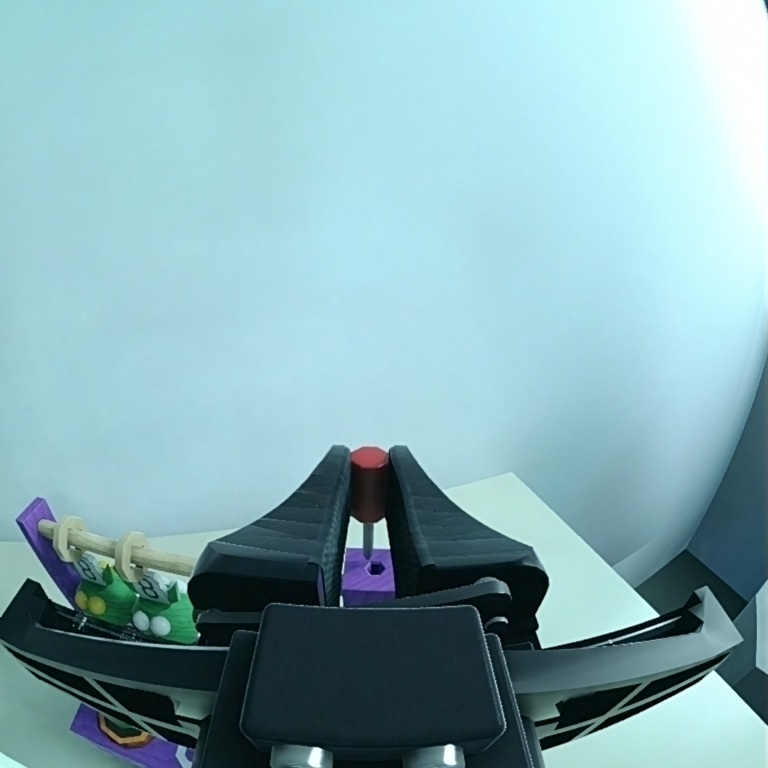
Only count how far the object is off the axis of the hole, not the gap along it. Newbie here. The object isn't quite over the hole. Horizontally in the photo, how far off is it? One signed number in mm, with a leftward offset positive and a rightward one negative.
+2.7 mm
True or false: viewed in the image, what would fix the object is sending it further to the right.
True
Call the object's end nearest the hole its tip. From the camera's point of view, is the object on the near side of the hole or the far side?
The far side.
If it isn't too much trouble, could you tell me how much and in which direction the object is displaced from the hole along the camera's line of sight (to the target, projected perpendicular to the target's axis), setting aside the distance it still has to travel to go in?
2.9 mm away from the camera
